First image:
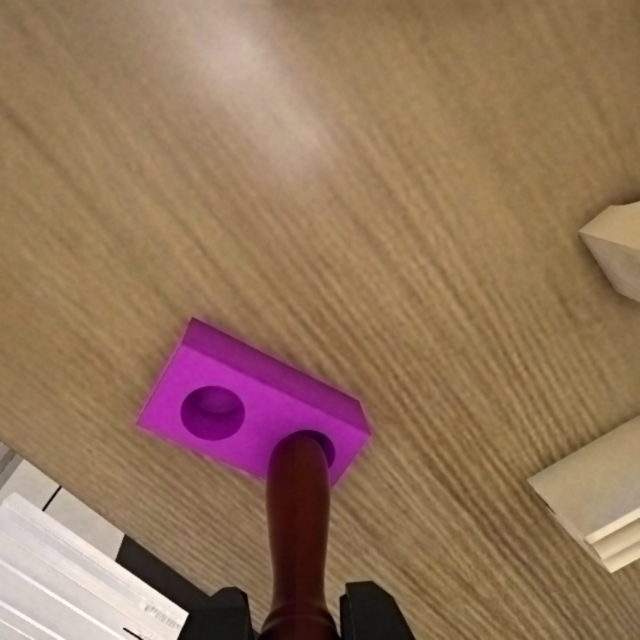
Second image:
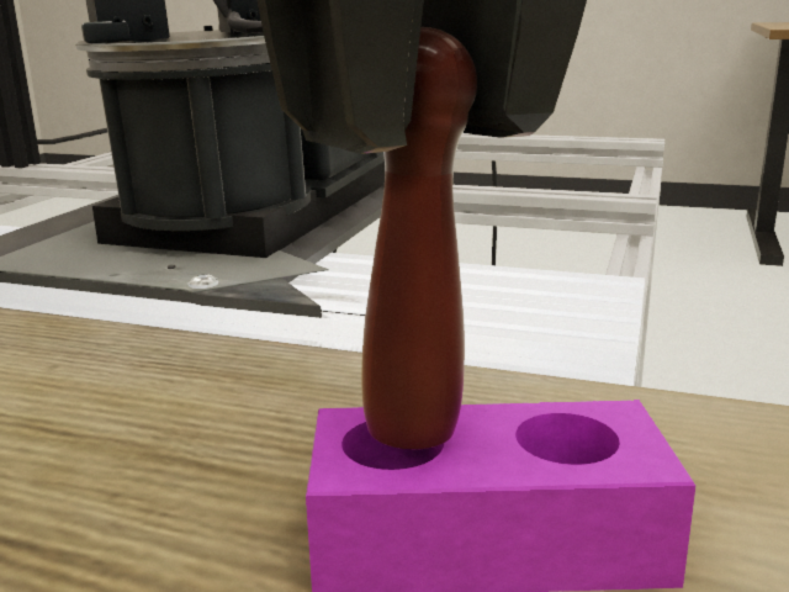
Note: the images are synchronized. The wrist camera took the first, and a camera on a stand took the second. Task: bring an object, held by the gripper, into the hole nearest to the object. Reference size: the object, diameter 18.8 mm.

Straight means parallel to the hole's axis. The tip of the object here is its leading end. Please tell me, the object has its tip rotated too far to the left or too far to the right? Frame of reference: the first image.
Too far to the right.
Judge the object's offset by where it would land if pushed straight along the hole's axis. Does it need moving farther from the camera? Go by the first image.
Yes.
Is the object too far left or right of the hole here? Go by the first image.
left
